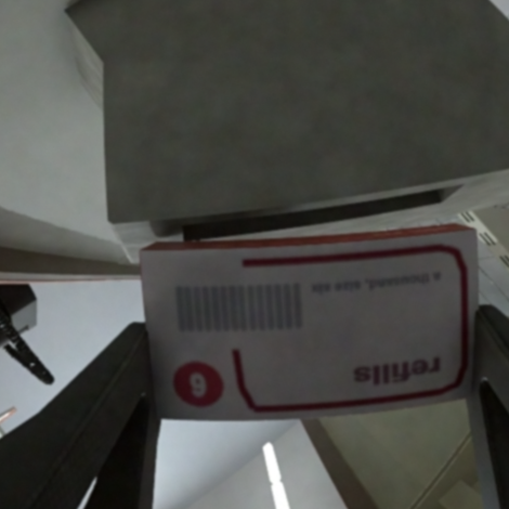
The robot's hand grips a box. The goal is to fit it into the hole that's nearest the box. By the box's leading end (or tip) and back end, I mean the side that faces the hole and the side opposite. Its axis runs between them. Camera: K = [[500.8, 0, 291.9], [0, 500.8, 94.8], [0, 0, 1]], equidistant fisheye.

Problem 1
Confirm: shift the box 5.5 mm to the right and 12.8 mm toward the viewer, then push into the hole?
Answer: No. That move goes the wrong way. Swing the box's back end 9 degrees to the right and 19 degrees toward the viewer, pivoting on its leading end. Twist it 13 degrees clockwise, as seen from its back end. Shift the box 5.5 mm to the right and 12.8 mm away from the viewer. Then push it straight in.
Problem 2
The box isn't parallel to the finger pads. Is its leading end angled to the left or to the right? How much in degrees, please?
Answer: 1 degree left
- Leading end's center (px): (308, 239)
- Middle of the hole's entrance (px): (329, 215)
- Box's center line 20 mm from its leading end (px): (314, 334)
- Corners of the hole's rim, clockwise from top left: (182, 225), (465, 183), (441, 202), (183, 241)
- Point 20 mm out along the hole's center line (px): (349, 300)
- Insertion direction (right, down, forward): [-0.20, -0.85, 0.48]
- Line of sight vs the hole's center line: 76 degrees
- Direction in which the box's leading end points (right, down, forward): [-0.06, -0.99, 0.16]
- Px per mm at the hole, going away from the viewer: 1.1
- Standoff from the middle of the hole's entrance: 7.4 mm
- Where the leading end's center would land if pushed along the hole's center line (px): (301, 205)
